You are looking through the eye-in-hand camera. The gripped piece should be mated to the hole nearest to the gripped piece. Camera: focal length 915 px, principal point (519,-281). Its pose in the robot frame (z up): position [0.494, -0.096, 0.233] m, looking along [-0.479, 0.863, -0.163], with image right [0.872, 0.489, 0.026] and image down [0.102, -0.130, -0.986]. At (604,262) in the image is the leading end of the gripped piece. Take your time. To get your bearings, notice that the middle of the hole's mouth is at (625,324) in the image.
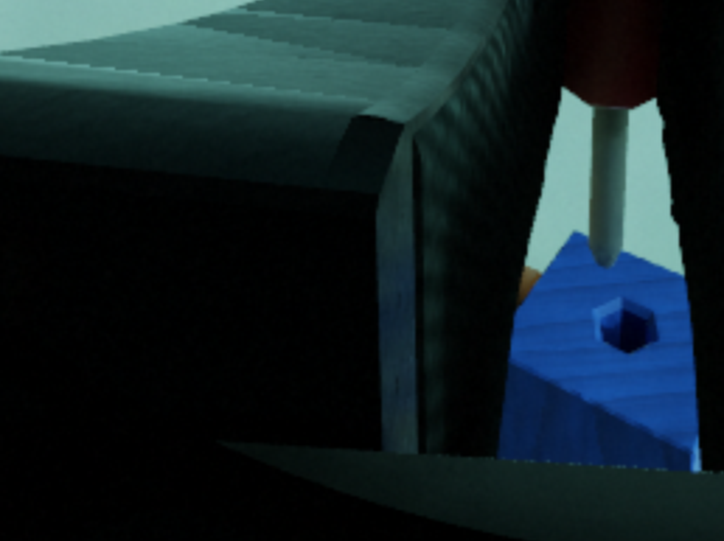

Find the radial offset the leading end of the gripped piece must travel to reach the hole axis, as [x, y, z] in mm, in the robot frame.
[3.2, -0.5, 0.0]
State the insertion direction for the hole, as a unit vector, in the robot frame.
[0.00, 0.00, -1.00]
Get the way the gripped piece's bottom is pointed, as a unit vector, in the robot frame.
[-0.01, 0.04, -1.00]
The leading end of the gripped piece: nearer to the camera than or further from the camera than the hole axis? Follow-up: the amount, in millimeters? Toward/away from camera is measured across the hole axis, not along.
2 mm further
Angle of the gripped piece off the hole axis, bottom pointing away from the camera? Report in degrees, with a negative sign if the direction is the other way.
+2.5
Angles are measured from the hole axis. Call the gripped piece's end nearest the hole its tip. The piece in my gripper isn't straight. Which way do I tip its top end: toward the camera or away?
Away from the camera.
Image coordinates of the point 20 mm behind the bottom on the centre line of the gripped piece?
(610,109)
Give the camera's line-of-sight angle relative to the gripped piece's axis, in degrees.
47.7
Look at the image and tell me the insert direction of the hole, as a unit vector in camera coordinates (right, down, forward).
[-0.03, 0.99, 0.16]
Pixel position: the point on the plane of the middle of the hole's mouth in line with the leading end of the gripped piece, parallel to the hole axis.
(602,310)
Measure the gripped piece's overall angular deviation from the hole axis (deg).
2.5
